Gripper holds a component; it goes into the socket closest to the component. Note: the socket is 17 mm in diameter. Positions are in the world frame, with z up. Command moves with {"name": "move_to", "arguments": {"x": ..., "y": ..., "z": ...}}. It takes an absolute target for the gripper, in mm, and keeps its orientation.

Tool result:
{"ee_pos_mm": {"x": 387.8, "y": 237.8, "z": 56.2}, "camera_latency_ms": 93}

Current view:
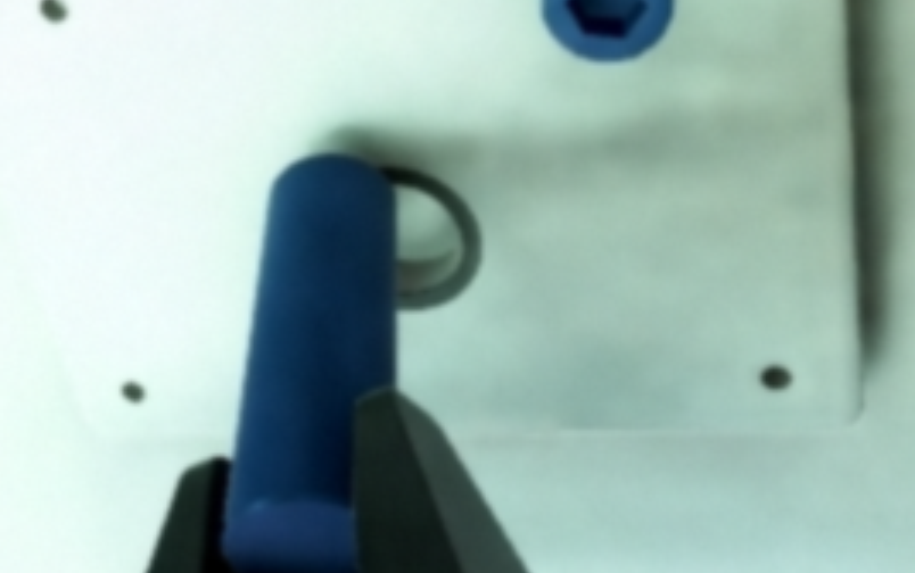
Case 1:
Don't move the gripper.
{"name": "move_to", "arguments": {"x": 387.8, "y": 237.8, "z": 56.2}}
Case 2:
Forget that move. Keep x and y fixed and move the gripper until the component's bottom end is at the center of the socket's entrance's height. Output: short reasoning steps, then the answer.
Now at {"x": 387.8, "y": 237.8, "z": 56.2}
Move by {"x": 0.0, "y": 0.0, "z": -4.7}
x: 387.8 + 0.0 = 387.8
y: 237.8 + 0.0 = 237.8
z: 56.2 - 4.7 = 51.5
Final answer: {"name": "move_to", "arguments": {"x": 387.8, "y": 237.8, "z": 51.5}}
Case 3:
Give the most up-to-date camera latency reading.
93 ms
